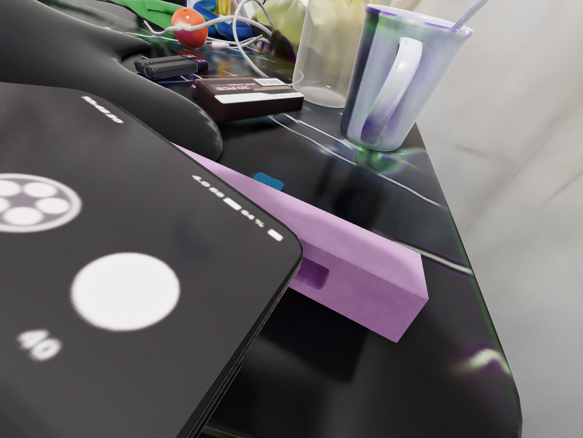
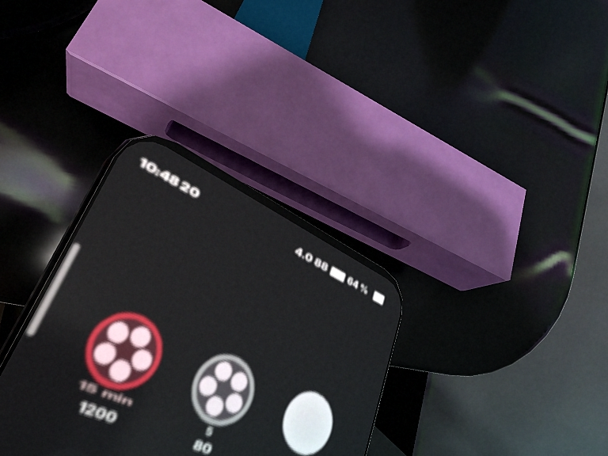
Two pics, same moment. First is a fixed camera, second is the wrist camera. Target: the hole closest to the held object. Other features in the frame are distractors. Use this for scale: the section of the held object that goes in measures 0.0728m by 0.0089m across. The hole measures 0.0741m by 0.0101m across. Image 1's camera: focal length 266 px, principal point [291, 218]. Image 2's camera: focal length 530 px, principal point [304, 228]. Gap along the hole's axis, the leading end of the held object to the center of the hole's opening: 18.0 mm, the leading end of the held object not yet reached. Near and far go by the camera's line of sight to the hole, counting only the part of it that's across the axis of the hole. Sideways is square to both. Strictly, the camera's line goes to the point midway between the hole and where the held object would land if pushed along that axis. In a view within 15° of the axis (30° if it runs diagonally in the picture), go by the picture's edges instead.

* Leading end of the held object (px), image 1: [198, 175]
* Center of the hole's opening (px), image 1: [234, 235]
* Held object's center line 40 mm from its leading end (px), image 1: [12, 230]
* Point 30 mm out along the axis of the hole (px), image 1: [174, 278]
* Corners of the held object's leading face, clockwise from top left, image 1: [113, 98], [302, 233], [287, 255], [108, 125]
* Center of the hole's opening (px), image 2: [293, 191]
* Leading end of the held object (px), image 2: [284, 212]
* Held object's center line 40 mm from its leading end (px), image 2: [214, 397]
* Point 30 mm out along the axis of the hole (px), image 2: [254, 292]
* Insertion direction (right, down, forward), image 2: [0.31, -0.87, 0.39]
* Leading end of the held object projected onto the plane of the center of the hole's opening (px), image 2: [309, 144]
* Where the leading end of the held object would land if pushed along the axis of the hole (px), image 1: [233, 165]
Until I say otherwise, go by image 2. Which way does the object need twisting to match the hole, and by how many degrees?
Counterclockwise, 12°
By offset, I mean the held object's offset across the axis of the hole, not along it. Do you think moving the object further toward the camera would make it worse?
Yes
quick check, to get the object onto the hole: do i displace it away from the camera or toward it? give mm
away from the camera, 25.6 mm
